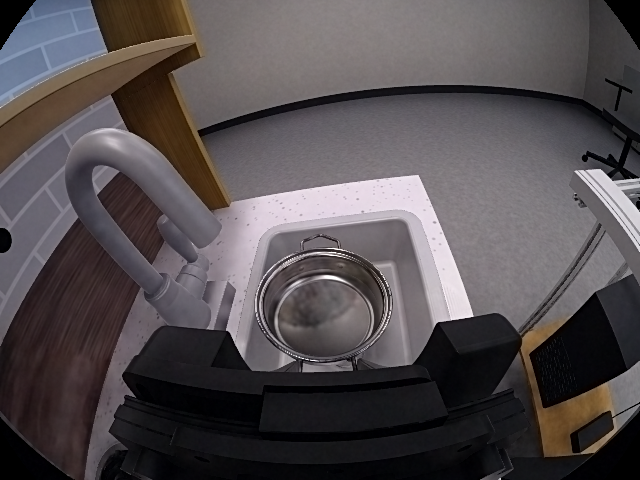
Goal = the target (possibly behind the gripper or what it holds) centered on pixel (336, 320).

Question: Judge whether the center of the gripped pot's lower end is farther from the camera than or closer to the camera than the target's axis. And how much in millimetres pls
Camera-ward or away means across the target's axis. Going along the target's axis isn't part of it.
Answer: Farther, 2.8 mm
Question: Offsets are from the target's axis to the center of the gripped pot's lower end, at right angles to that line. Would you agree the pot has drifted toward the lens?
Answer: No
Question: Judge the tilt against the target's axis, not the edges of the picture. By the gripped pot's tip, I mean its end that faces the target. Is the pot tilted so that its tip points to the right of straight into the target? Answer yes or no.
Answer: no
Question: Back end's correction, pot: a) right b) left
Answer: b
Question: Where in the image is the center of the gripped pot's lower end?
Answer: (323, 317)
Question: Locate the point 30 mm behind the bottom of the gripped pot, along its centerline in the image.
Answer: (323, 296)
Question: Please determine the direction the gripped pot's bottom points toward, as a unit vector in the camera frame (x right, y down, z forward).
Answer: [0.03, 0.73, 0.68]
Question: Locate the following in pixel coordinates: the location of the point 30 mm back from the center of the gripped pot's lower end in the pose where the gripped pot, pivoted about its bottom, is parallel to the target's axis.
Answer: (315, 298)
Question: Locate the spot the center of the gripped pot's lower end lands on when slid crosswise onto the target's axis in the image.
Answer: (334, 316)
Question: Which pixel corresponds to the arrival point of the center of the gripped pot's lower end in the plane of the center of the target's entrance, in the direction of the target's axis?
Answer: (325, 321)
